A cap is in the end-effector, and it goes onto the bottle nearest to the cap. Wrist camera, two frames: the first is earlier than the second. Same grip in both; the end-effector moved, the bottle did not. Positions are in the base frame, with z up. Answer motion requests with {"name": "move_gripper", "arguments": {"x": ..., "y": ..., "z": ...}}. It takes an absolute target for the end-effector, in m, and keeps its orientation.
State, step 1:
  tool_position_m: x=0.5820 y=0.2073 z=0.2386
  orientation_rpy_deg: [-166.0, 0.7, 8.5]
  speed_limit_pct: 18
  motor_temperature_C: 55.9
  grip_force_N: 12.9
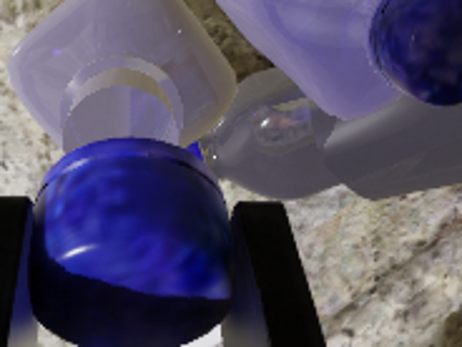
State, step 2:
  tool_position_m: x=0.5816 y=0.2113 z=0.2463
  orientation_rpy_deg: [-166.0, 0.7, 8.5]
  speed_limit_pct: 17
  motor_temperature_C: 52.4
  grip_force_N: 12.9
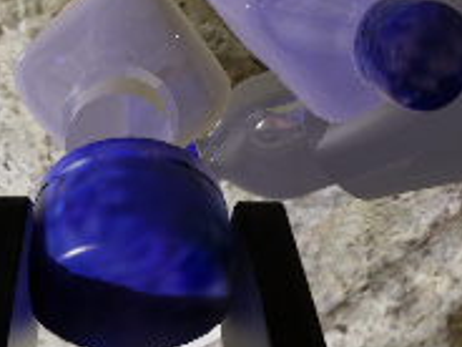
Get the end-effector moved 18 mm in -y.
{"name": "move_gripper", "arguments": {"x": 0.5816, "y": 0.1933, "z": 0.2463}}
